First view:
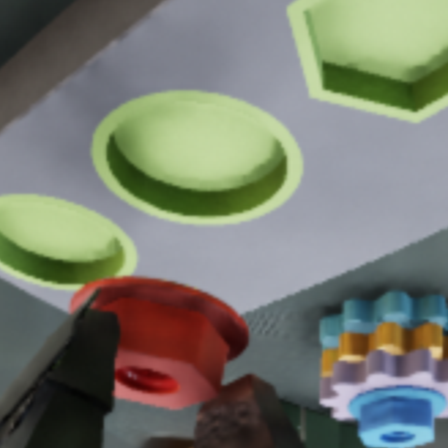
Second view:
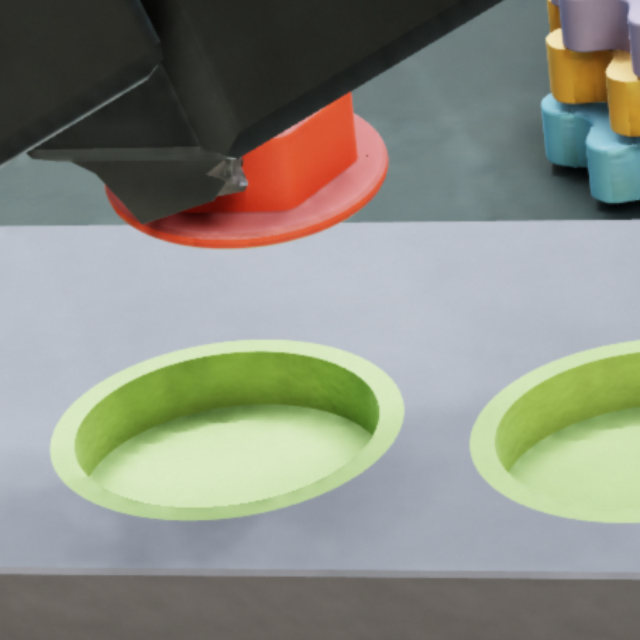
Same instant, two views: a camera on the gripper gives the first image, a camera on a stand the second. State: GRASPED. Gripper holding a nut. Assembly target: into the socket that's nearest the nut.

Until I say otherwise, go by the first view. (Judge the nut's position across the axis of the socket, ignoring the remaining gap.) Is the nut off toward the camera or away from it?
away
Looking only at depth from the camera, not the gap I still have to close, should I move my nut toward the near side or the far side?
Toward the near side.
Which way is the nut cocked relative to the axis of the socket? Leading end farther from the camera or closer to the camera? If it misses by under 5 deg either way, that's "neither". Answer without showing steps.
neither
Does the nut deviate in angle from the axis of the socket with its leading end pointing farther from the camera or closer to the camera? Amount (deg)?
0.6 deg closer
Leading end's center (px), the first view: [159, 320]
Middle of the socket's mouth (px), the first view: [196, 164]
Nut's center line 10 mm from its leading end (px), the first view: [149, 367]
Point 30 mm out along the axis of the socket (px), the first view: [179, 288]
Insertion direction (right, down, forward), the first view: [0.14, -0.69, 0.71]
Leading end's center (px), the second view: [247, 179]
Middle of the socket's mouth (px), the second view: [226, 427]
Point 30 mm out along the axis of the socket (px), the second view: [195, 216]
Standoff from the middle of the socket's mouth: 34 mm
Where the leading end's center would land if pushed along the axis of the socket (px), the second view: [281, 420]
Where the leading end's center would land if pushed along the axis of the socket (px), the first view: [180, 180]
